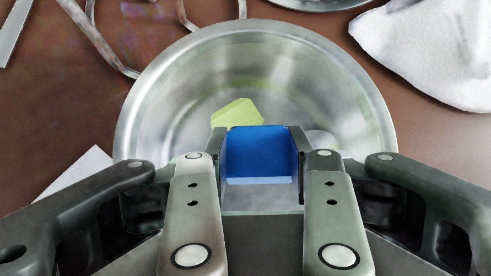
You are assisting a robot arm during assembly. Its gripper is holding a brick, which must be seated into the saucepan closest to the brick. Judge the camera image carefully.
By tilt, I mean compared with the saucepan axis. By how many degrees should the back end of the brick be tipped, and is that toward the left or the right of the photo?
5.7°, toward the right.

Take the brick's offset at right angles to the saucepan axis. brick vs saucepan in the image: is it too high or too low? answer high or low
low

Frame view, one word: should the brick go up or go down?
up

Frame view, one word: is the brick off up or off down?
down

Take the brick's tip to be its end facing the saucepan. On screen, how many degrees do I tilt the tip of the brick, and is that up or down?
2.5°, up

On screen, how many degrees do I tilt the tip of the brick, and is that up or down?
2.5°, up
